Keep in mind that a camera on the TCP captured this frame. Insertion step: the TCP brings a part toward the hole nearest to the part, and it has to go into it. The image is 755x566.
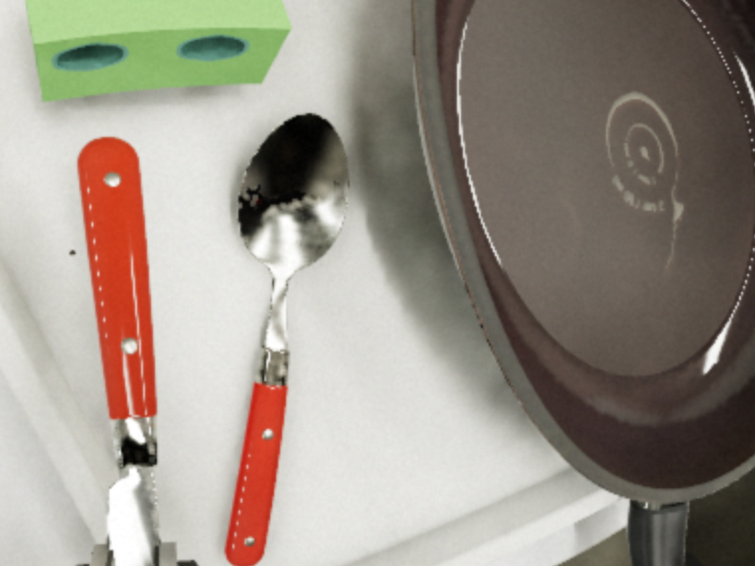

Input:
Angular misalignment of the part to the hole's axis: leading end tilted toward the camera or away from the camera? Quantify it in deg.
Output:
Toward, 1°
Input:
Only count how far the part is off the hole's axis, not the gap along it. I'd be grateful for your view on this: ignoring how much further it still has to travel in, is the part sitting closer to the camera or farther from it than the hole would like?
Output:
farther
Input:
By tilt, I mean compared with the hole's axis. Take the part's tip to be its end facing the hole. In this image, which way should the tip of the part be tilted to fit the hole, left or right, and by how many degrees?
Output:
Left, 4 degrees
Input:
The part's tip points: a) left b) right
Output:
b
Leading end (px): [105, 138]
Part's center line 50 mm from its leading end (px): [121, 290]
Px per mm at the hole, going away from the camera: 1.8
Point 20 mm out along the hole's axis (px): [101, 109]
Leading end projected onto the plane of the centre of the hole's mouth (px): [92, 77]
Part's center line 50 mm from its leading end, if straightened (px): [134, 288]
